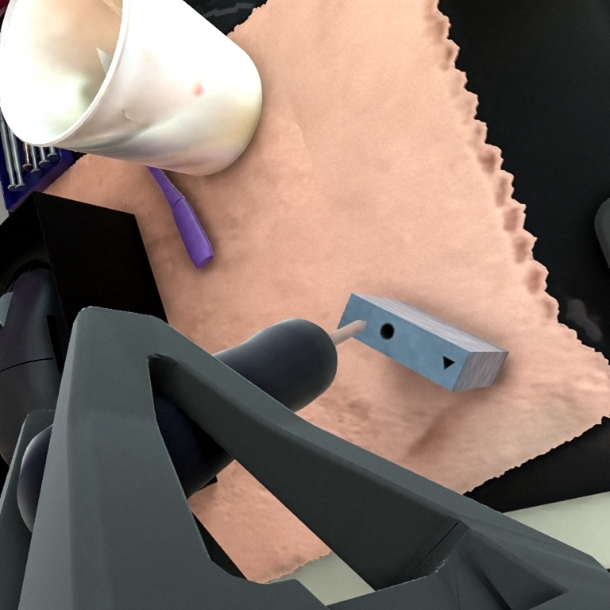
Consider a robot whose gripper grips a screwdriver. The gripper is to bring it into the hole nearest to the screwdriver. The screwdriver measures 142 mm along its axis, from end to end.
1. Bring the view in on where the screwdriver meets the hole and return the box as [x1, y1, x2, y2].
[300, 270, 420, 390]
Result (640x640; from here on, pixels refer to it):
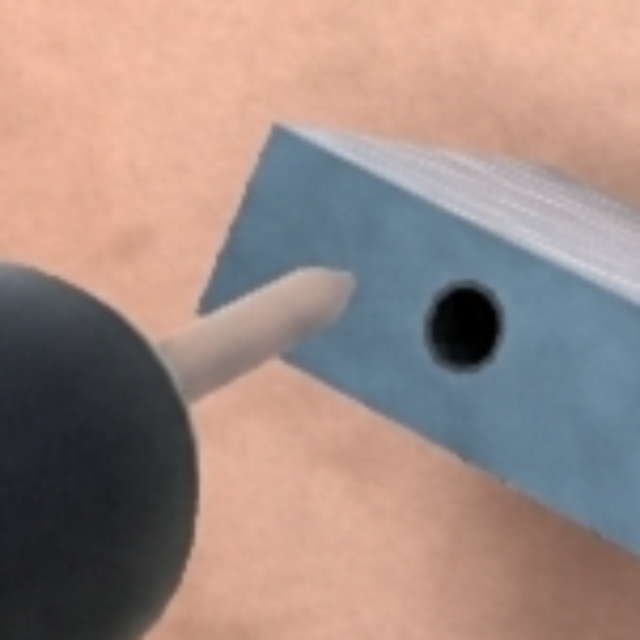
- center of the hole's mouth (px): [464, 327]
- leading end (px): [347, 280]
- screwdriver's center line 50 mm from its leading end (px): [64, 445]
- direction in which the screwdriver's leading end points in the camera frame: [0.38, -0.14, 0.92]
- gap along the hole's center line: 13 mm
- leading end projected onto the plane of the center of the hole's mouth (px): [442, 288]
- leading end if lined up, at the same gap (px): [369, 321]

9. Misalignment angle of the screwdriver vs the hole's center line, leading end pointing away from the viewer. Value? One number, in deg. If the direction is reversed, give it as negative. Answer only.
13

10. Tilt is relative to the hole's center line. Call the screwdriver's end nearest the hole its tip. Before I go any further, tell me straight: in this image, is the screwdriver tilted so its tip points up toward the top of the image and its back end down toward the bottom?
Yes

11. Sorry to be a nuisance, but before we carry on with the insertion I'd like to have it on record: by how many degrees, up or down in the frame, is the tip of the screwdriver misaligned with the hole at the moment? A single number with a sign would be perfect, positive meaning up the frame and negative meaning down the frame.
+11°

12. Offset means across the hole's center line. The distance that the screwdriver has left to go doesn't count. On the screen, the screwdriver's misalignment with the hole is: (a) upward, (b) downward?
(a) upward

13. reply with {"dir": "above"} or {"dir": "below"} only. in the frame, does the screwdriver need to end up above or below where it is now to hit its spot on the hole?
{"dir": "below"}

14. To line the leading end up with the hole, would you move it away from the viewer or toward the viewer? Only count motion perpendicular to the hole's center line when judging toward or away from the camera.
toward

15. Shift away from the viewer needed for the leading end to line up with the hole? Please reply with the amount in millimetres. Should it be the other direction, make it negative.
-2
